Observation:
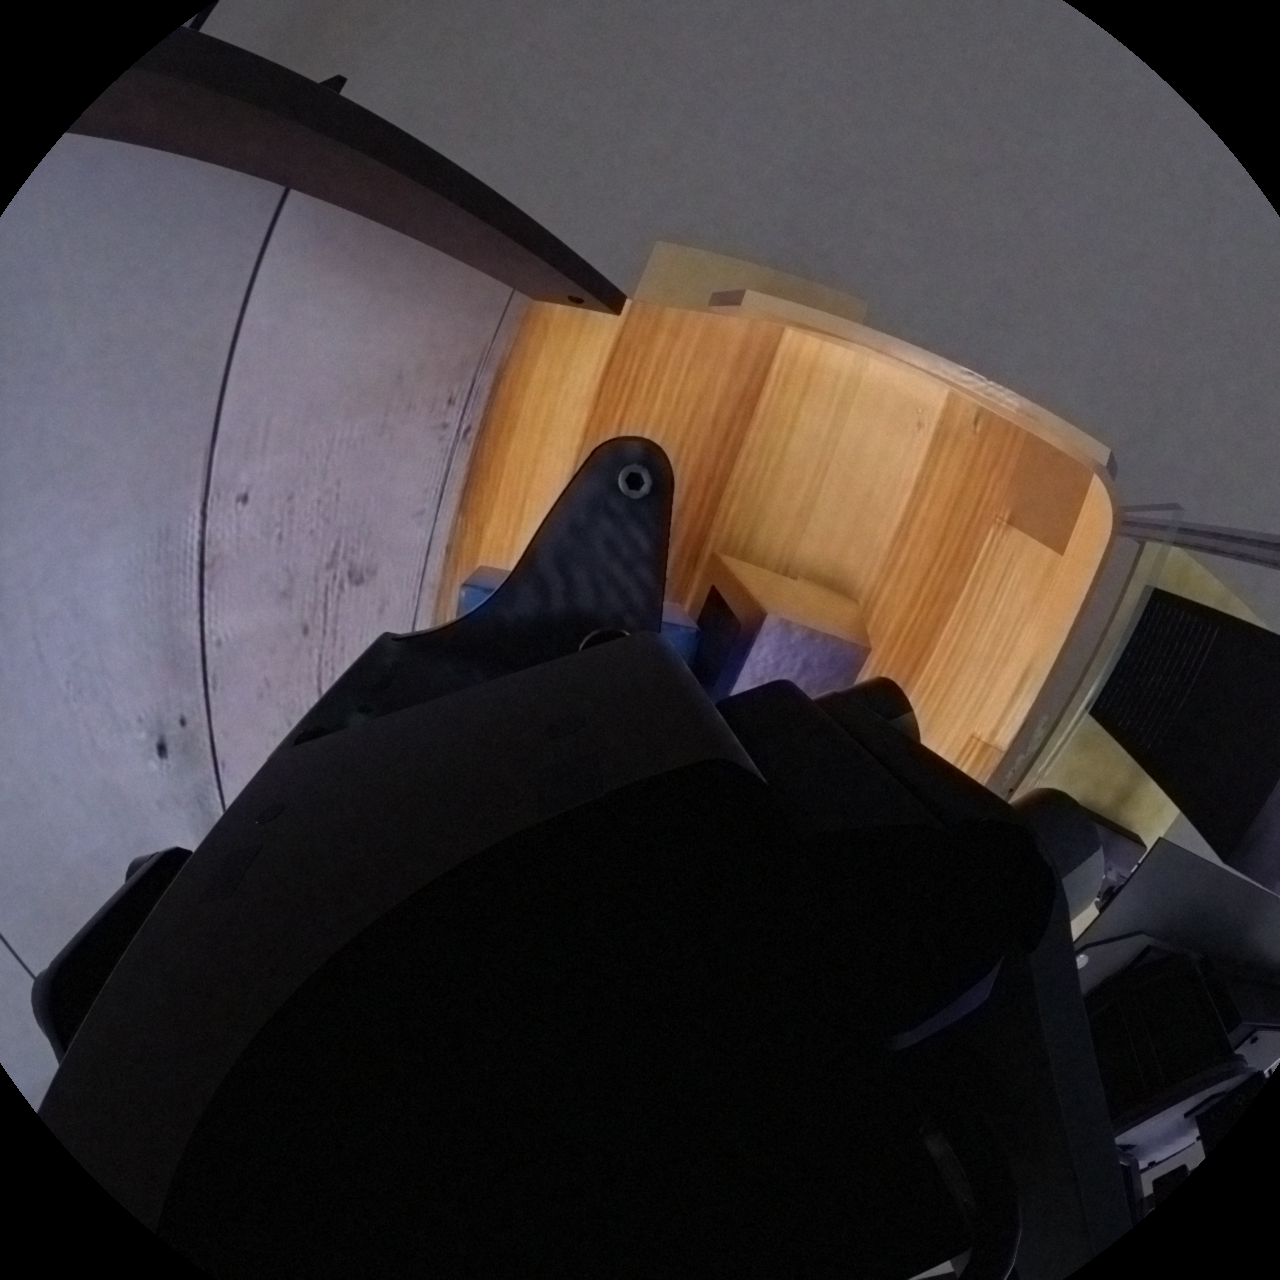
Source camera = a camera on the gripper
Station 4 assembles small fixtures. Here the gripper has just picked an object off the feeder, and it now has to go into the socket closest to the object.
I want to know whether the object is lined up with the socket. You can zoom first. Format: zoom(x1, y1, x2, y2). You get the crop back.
zoom(530, 500, 810, 780)
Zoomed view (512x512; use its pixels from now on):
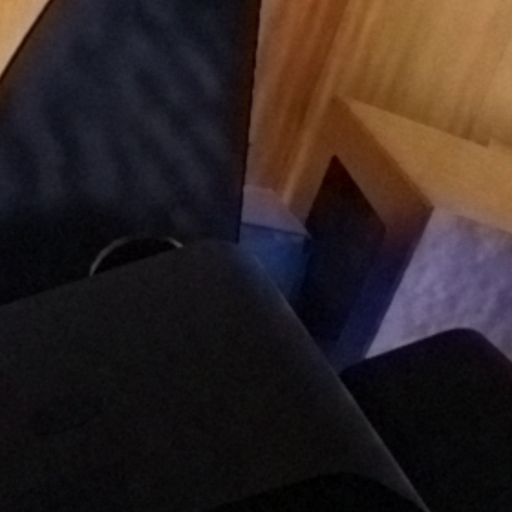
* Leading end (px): x=271, y=299
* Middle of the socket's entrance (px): x=317, y=281
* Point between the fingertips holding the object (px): x=67, y=249
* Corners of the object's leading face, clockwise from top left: x=276, y=189, x=319, y=238, x=266, y=422, x=234, y=346
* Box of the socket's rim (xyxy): [264, 152, 388, 426]
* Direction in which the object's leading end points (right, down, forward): [0.96, 0.19, 0.20]
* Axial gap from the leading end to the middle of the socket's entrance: 2.7 mm
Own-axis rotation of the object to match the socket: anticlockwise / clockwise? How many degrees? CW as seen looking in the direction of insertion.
Clockwise, 7 degrees
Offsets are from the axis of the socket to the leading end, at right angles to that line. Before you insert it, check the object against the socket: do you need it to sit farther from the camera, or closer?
Closer
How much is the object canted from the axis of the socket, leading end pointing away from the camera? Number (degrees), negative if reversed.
-1
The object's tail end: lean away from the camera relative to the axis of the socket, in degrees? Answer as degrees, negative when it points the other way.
1
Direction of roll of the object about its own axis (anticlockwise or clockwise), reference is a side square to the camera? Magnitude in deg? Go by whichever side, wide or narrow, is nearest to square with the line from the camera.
Clockwise, 17 degrees
